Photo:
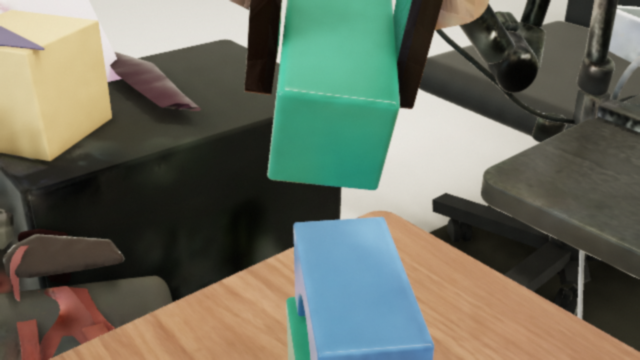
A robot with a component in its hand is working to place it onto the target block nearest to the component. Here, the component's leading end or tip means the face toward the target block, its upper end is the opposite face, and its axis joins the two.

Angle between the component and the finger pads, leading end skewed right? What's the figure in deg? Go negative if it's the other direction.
0
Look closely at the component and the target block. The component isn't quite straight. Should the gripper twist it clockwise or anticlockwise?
anticlockwise
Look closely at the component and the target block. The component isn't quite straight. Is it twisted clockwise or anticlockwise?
clockwise
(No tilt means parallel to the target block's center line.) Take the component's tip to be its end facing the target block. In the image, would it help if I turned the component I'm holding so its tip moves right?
Yes
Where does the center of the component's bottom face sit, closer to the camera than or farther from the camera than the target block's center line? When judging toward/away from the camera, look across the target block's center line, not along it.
Farther
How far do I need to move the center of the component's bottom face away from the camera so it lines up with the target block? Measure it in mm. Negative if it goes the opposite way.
-29.3
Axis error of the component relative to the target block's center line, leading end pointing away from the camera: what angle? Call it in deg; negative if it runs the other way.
+17
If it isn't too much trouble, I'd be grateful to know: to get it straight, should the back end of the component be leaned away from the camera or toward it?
Away
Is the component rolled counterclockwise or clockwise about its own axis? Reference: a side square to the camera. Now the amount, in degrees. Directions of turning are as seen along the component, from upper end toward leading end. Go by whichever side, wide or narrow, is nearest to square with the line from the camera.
5° counterclockwise
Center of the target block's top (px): [355, 275]
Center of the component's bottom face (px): [325, 112]
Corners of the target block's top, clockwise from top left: [292, 220], [385, 214], [437, 346], [316, 356]
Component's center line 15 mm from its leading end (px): [332, 70]
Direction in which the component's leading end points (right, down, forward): [-0.12, 0.69, 0.71]
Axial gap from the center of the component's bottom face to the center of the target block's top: 35.7 mm
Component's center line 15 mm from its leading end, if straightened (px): [325, 62]
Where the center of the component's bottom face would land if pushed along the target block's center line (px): [324, 218]
